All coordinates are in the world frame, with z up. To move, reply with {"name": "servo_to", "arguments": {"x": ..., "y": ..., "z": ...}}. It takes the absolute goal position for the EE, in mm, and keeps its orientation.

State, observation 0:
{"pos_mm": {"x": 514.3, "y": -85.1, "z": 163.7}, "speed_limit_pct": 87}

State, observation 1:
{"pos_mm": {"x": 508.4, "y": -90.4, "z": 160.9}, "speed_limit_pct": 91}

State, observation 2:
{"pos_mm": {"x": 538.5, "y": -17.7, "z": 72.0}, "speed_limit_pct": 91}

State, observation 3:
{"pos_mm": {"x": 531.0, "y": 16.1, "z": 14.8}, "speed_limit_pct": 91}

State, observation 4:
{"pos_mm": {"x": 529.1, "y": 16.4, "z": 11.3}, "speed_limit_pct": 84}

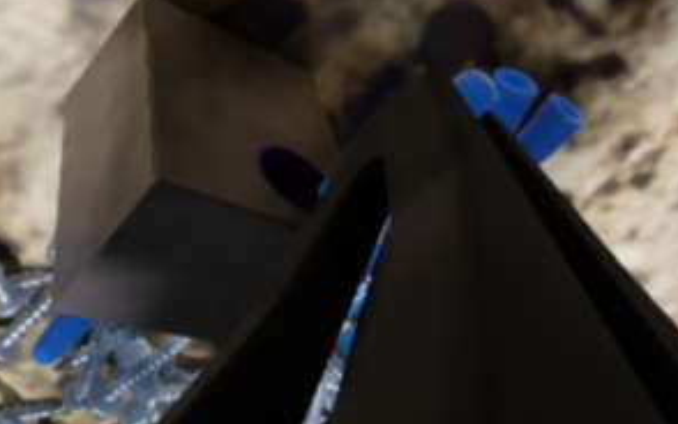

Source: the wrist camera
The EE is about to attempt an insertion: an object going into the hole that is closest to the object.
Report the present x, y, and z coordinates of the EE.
{"x": 529.1, "y": 16.4, "z": 11.3}

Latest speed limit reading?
84%

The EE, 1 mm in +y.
{"name": "servo_to", "arguments": {"x": 529.1, "y": 17.4, "z": 11.3}}
